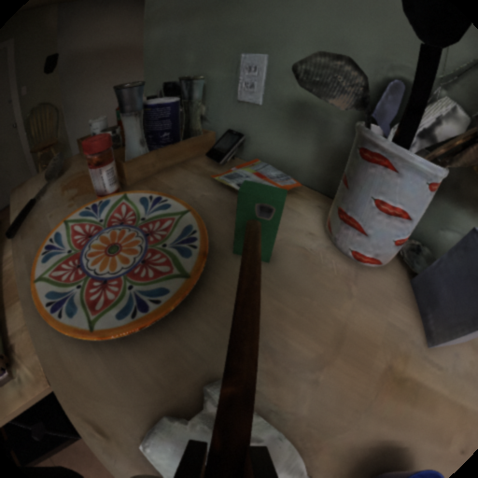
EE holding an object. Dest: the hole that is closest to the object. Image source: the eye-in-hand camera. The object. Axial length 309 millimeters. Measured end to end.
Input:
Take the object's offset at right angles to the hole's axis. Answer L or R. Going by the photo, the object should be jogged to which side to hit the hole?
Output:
R
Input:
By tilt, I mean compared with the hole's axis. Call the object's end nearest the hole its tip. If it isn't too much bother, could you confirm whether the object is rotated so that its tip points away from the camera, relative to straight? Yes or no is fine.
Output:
Yes
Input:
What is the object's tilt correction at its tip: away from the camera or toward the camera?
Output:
The tip needs 13° toward the camera.
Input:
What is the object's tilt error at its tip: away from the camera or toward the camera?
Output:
The tip is off by 13° away from the camera.
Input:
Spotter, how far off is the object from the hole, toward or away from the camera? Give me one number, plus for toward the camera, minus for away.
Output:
-8.1 mm
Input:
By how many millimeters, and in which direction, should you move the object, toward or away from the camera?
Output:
8.1 mm toward the camera
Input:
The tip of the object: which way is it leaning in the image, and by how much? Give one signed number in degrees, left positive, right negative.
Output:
8°
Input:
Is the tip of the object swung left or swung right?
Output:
It's swung left.
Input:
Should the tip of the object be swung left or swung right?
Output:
It should be swung right.
